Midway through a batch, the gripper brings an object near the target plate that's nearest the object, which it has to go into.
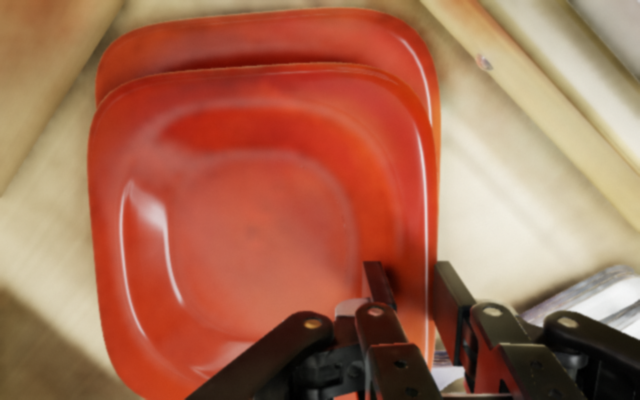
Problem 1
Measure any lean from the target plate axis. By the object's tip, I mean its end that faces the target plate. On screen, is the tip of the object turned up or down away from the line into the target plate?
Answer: down
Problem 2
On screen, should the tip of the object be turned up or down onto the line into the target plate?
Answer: up
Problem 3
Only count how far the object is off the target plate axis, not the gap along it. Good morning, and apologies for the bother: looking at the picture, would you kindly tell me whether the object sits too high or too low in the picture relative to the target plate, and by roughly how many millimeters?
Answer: Too low, by 17.6 mm
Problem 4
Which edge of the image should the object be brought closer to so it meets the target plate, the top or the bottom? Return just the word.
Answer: top
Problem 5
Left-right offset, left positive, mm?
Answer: -1.8 mm
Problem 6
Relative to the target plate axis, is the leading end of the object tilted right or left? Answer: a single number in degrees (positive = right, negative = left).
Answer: 3
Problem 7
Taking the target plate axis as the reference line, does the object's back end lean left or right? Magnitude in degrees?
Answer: 3° left
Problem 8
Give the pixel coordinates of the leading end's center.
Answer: [260, 246]
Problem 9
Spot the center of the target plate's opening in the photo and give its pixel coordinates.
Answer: [263, 198]
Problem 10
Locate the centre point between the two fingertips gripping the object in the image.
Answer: [404, 283]
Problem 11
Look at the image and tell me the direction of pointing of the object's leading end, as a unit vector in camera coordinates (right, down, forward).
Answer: [0.21, -0.13, 0.97]
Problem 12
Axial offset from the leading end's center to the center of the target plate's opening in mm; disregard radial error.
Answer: 14.2 mm
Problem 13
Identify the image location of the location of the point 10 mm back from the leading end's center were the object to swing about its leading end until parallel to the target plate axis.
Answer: [253, 256]
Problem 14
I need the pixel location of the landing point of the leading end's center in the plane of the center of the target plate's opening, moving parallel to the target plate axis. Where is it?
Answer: [268, 233]
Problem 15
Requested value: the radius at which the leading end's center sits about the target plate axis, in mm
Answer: 17.7
